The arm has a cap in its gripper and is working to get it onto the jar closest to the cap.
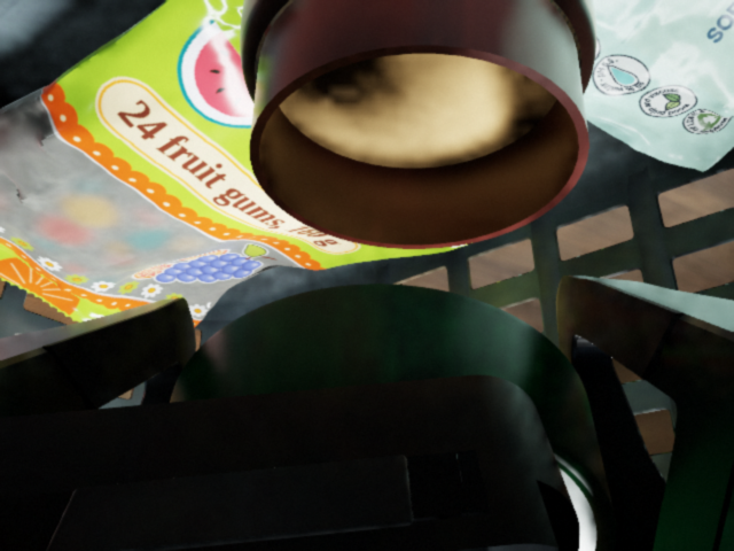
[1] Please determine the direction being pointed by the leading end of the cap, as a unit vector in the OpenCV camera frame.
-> [0.02, -0.64, 0.77]
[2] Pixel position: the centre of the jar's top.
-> [417, 166]
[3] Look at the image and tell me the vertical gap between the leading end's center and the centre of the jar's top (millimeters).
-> 46 mm
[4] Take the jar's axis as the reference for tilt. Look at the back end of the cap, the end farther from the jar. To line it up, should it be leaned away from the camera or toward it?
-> Away
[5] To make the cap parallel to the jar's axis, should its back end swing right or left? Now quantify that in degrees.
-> Left, 1 degree
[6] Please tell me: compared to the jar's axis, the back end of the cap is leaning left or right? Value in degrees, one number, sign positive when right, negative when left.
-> 1
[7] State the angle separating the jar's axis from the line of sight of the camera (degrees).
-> 54 degrees
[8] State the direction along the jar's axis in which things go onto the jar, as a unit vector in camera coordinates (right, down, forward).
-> [0.02, -0.88, 0.47]
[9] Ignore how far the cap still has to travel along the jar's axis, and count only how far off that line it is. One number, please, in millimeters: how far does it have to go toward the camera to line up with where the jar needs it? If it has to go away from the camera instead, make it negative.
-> +11 mm
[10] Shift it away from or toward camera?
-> Toward
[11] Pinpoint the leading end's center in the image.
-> [378, 441]
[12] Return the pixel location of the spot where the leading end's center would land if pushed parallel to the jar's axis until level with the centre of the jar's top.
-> [382, 199]
